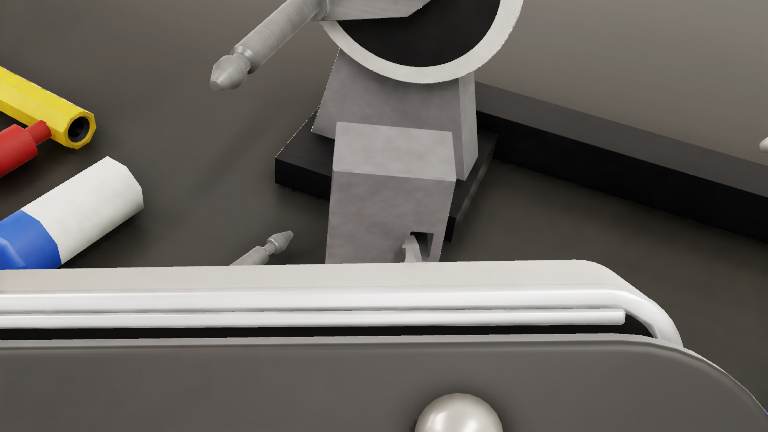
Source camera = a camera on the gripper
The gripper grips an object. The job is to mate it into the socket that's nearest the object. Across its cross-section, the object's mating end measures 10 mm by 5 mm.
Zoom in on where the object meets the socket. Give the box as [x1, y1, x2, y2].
[370, 180, 470, 280]
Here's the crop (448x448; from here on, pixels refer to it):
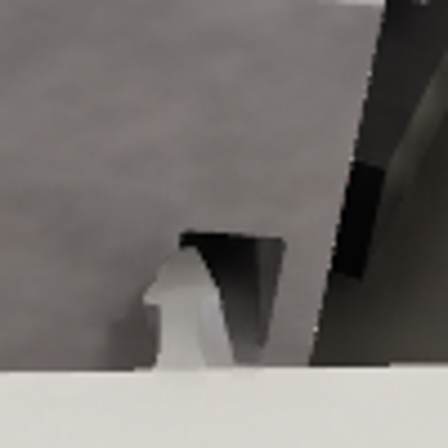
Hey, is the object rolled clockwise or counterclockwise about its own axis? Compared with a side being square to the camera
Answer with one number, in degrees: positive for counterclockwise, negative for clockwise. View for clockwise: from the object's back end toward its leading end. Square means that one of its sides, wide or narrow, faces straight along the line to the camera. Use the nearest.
10
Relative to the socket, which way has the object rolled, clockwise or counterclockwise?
counterclockwise
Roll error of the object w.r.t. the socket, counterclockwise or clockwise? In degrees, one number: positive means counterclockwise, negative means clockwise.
17
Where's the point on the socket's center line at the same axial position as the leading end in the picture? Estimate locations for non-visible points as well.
(222, 304)
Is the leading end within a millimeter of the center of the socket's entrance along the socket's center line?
yes
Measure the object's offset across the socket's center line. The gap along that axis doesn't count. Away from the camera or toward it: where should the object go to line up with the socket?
Away from it
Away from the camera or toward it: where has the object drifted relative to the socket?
Toward it
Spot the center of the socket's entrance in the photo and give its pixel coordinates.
(222, 298)
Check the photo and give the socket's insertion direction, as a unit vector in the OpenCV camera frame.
[0.01, -0.66, 0.75]
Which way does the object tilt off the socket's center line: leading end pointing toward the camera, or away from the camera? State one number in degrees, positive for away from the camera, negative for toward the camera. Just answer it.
1
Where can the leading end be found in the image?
(191, 282)
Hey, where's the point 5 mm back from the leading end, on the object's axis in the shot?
(192, 331)
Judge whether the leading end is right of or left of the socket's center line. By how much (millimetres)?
left, 2.1 mm
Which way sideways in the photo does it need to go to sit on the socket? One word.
right
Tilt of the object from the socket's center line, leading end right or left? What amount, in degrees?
right, 1°
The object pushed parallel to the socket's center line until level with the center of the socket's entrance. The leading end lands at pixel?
(191, 276)
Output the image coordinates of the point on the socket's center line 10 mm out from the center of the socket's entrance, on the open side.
(226, 400)
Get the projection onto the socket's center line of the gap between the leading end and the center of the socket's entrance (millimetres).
0.6 mm
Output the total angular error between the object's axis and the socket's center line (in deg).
1°
